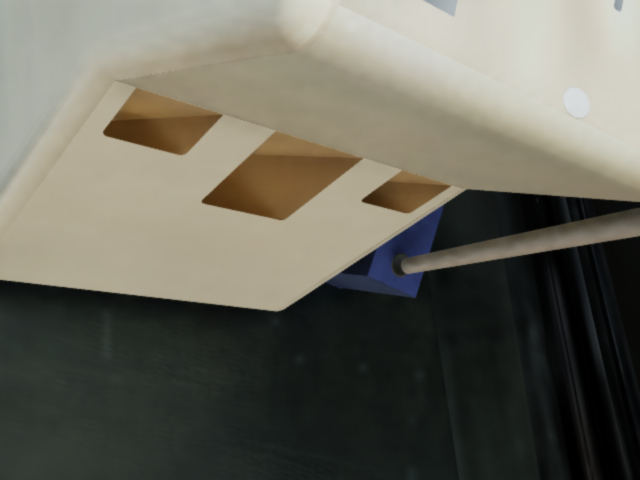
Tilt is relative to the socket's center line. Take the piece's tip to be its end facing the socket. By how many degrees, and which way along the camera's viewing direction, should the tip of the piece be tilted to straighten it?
6.0° away from the camera
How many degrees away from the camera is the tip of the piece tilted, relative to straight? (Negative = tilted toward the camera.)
-6.0°
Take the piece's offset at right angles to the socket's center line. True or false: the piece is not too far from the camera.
True
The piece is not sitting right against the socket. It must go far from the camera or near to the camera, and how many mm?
Far from the camera, by 2.9 mm.
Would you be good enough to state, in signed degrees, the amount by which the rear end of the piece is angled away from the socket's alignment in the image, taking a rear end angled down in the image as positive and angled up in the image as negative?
-11.2°
